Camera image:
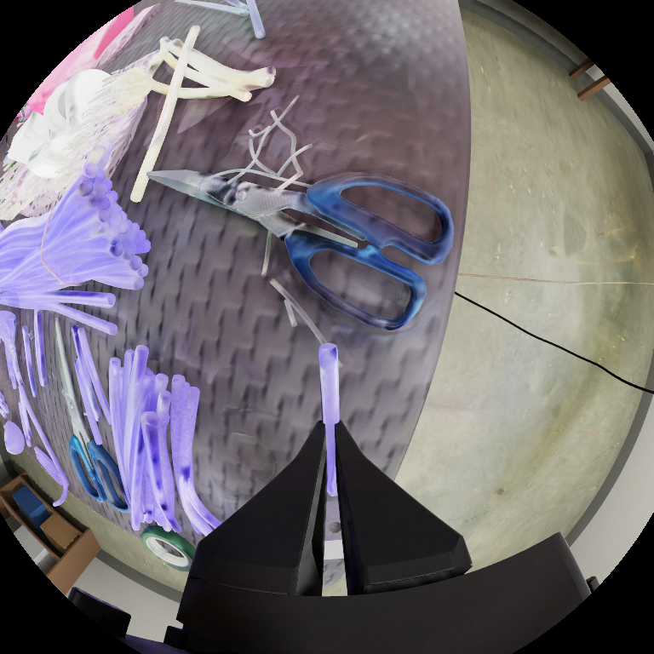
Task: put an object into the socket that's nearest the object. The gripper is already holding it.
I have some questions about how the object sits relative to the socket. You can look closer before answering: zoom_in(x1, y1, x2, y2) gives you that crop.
zoom_in(300, 430, 420, 550)
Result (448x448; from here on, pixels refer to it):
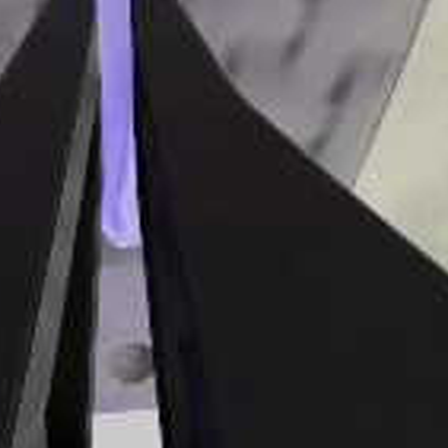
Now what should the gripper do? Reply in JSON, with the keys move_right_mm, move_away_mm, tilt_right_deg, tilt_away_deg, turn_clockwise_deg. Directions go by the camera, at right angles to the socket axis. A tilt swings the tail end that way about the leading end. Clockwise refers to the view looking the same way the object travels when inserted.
{"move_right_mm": 0.5, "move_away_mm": -6.5, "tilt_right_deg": 1, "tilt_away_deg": -4, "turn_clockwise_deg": 0}
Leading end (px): [127, 234]
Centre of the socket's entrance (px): [132, 362]
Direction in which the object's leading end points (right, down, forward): [0.04, 0.96, 0.28]
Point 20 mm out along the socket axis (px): [131, 306]
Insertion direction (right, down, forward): [0.03, 0.94, 0.35]
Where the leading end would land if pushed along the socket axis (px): [129, 329]
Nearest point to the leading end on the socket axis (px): [131, 272]
